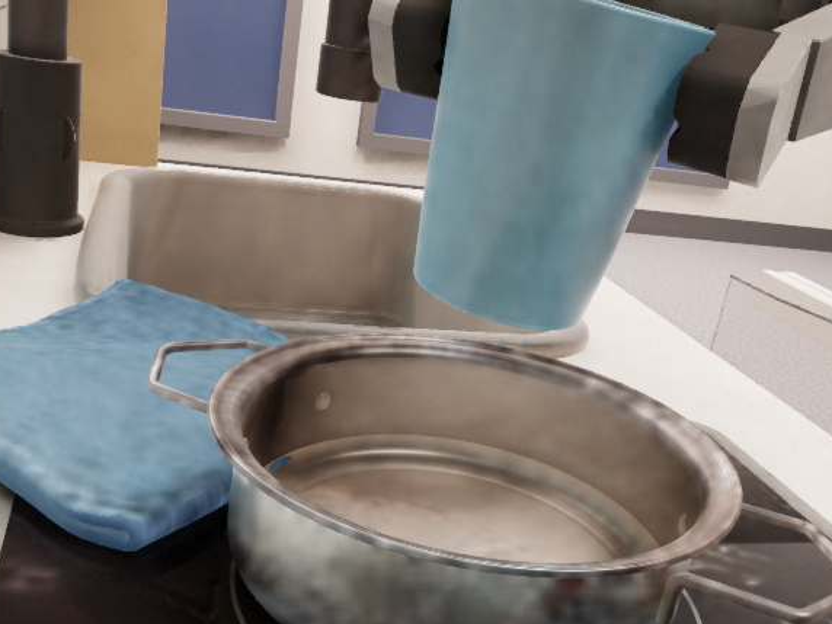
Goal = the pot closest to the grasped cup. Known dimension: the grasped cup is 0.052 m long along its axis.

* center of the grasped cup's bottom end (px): (498, 292)
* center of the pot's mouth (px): (470, 422)
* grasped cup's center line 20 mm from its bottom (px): (529, 187)
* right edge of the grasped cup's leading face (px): (583, 316)
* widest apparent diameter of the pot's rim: 501 px
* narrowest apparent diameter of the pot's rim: 205 px
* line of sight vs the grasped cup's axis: 71.6°
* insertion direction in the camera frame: [-0.16, 0.93, 0.34]
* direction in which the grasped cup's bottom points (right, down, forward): [-0.24, 0.89, 0.39]
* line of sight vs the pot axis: 66.3°
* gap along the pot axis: 26.7 mm
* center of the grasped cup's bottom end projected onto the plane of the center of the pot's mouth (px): (472, 425)

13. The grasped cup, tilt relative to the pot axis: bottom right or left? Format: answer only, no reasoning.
left

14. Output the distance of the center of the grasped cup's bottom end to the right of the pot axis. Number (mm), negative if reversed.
0.6

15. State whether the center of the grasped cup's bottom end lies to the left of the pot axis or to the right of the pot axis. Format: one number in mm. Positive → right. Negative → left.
0.6

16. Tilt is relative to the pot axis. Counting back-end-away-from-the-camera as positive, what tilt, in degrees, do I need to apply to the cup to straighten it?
2.7 degrees

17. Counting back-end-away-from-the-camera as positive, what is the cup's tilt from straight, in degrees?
-2.7 degrees
